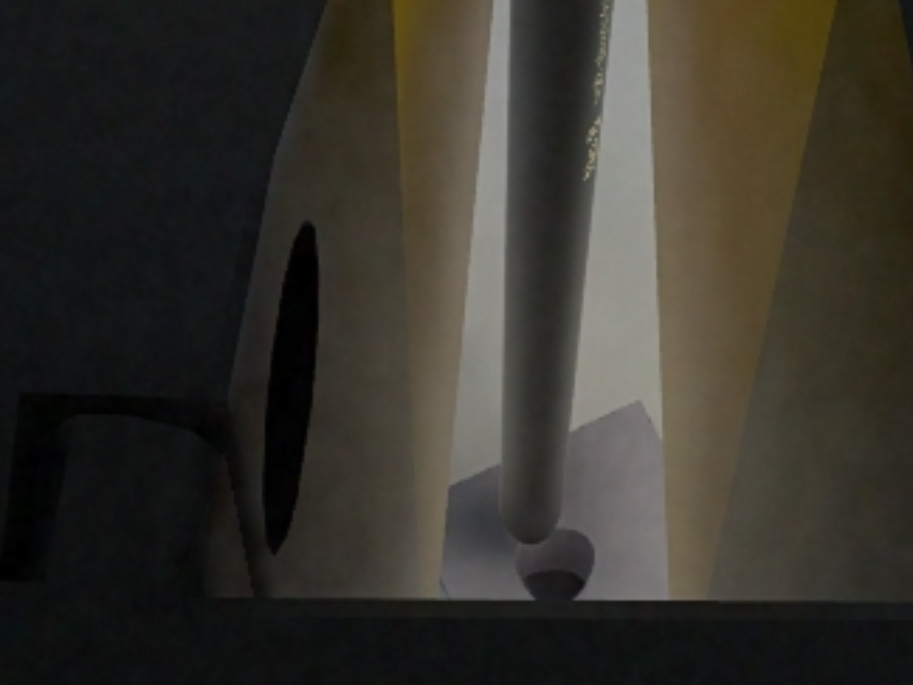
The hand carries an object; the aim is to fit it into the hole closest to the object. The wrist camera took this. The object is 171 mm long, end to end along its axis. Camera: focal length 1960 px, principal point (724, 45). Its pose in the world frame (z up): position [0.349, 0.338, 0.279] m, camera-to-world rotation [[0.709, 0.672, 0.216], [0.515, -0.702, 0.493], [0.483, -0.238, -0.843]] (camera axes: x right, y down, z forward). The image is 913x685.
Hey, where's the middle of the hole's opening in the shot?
(554, 564)
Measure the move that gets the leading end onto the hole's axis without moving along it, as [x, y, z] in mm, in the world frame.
[4.4, -2.3, 2.3]
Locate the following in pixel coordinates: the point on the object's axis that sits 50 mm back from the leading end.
(541, 340)
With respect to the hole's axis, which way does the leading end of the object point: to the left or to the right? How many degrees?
0 degrees
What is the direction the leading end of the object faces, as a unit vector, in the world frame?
[0.46, -0.01, -0.89]
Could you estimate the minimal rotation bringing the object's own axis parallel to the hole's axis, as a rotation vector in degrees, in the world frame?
[0, 0, 0]
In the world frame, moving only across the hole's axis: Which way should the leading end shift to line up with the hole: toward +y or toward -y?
-y
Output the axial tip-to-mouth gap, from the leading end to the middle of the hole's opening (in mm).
5 mm
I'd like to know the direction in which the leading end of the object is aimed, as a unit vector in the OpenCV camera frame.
[-0.10, 0.53, 0.84]
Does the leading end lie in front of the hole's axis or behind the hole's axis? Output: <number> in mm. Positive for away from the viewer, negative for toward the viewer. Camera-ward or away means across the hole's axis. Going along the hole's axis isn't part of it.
4
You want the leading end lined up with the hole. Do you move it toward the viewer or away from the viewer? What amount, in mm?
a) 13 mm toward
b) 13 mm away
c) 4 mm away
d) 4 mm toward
d
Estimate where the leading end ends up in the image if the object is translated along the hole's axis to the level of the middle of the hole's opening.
(530, 525)
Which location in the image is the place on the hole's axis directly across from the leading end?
(555, 551)
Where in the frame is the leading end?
(531, 512)
